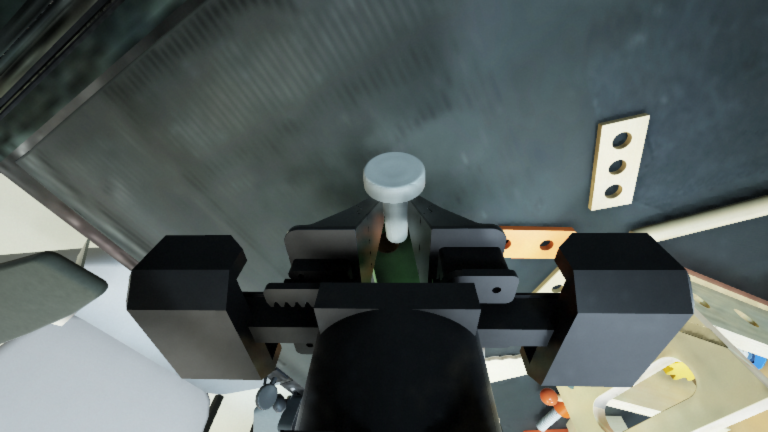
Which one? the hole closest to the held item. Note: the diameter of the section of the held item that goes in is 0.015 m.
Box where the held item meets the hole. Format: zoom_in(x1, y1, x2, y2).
zoom_in(340, 160, 450, 270)
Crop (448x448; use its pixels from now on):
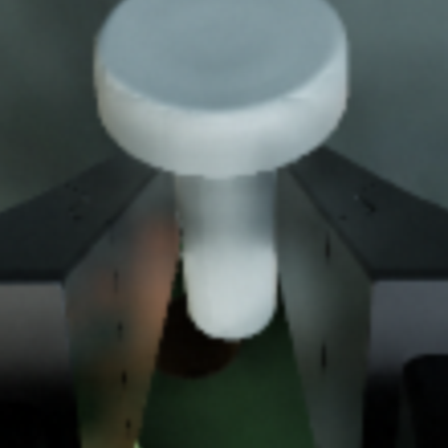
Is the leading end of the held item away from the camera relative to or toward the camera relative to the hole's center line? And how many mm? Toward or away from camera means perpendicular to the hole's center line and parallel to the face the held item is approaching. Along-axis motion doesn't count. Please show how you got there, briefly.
Leading end at (231, 306), hole at (191, 336)
Gap along the axis ≈ 5.2 mm
Pushed straight in, it lands at (232, 326)
Its miss has a component of 7.9 px away from the camera
Scale that way ≈ 5.01 px/mm
Offset = 7.9 / 5.01 = 1.6 mm
=> away, 1.6 mm
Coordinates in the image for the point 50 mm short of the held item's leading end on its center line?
(220, 61)
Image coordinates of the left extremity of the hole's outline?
(142, 338)
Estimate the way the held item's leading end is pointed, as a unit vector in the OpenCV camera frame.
[0.06, 0.69, 0.72]
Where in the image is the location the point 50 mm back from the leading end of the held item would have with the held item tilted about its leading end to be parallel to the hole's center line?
(223, 74)
